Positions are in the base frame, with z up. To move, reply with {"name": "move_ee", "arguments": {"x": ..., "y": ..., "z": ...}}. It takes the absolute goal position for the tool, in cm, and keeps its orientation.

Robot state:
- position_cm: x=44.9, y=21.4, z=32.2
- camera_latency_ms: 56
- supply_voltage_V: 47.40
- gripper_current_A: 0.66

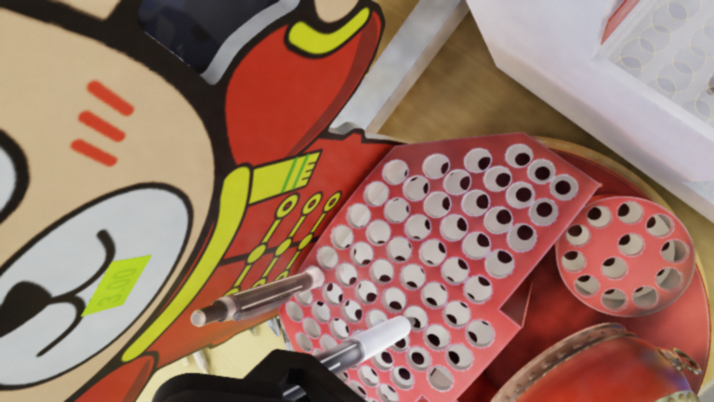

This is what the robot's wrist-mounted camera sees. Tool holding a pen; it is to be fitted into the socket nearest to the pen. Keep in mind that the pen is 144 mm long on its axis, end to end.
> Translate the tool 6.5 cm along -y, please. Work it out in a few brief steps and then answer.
Now at x=44.9, y=21.4, z=32.2
Move by x=0.0, y=-6.5, z=0.0
x: 44.9 + 0.0 = 44.9
y: 21.4 - 6.5 = 14.9
z: 32.2 + 0.0 = 32.2
So: {"name": "move_ee", "arguments": {"x": 44.9, "y": 14.9, "z": 32.2}}
